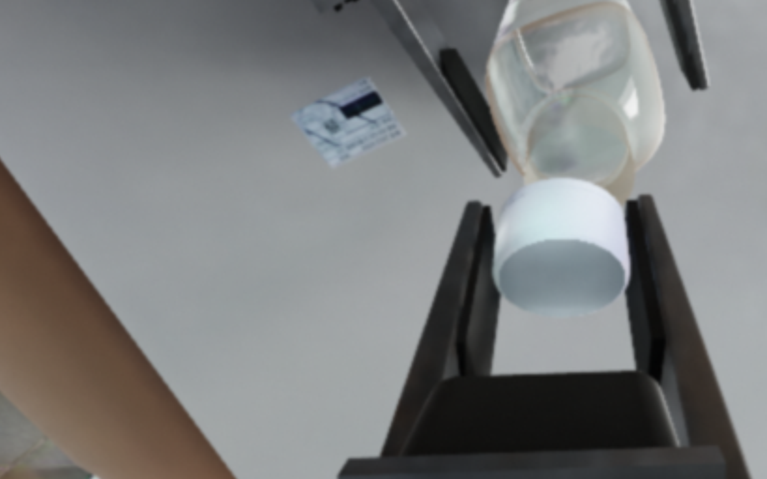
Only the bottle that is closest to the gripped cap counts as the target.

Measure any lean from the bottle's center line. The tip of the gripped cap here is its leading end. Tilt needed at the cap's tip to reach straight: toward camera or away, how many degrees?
Away, 12.9°
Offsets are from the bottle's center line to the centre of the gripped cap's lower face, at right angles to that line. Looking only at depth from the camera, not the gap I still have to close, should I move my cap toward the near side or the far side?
Toward the near side.
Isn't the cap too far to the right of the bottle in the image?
No
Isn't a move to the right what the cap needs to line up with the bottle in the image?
Yes
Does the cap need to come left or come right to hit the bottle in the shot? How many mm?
Right, 6 mm
